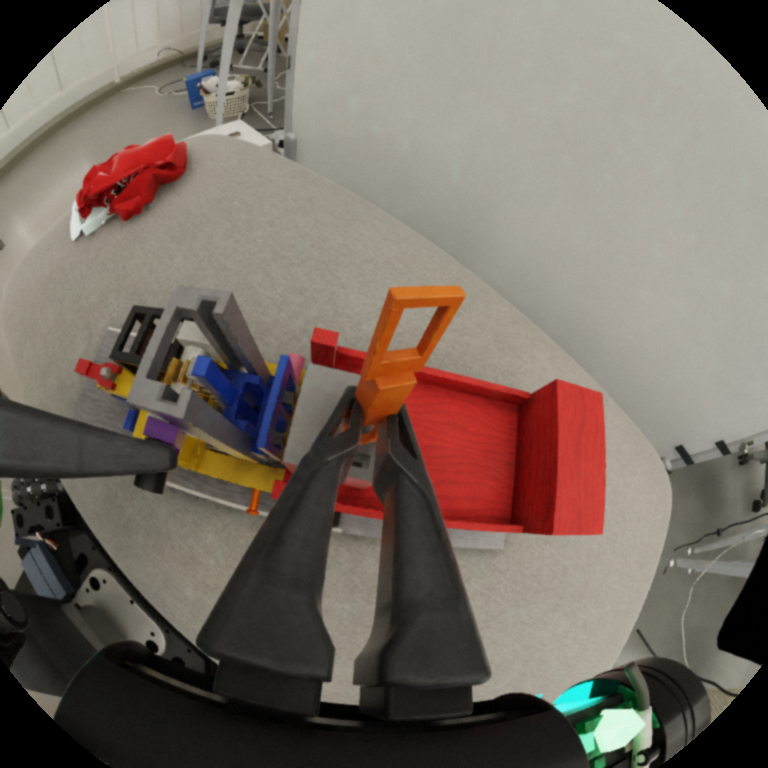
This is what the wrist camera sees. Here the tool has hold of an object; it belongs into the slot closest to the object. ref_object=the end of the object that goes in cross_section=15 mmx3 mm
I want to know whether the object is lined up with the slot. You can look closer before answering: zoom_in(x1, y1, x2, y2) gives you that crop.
zoom_in(310, 380, 430, 500)
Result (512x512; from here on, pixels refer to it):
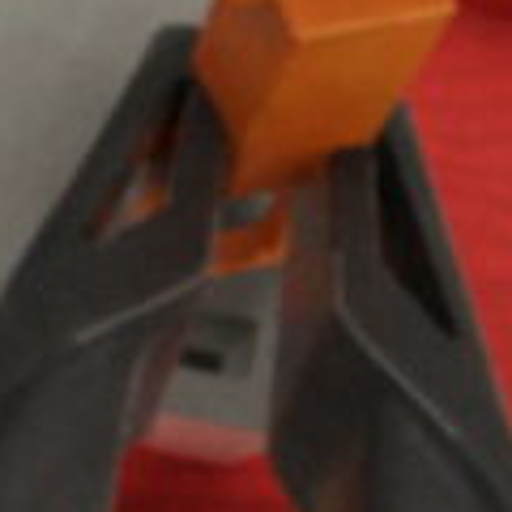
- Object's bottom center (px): (202, 263)
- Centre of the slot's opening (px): (156, 330)
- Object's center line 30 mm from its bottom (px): (281, 100)
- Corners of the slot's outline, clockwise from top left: (63, 278), (260, 321), (249, 380), (50, 337)
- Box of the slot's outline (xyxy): [50, 278, 260, 380]
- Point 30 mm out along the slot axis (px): (196, 265)
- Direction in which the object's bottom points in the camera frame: [-0.24, 0.51, 0.82]
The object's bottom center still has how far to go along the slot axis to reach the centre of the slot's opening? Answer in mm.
Unclear from nearly end-on: probably 0 to 10 mm. A look from the side would help.
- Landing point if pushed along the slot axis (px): (200, 266)
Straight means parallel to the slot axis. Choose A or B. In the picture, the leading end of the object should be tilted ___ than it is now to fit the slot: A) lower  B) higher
B
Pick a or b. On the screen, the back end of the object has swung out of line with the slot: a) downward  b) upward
b
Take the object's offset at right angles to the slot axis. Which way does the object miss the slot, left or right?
right
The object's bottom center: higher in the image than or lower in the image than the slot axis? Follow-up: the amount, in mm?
Higher, 5.7 mm
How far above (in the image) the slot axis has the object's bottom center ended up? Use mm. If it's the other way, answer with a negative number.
5.7
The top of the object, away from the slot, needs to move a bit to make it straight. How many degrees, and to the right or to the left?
3.0° to the left
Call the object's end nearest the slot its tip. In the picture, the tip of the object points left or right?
left
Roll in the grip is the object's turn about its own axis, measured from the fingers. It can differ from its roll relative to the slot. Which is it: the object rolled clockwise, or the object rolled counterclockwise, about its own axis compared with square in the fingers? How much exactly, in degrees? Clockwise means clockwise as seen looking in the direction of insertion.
Counterclockwise, 27.8°
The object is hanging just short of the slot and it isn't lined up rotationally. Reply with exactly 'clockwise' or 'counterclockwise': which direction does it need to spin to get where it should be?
clockwise
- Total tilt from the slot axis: 10.8°
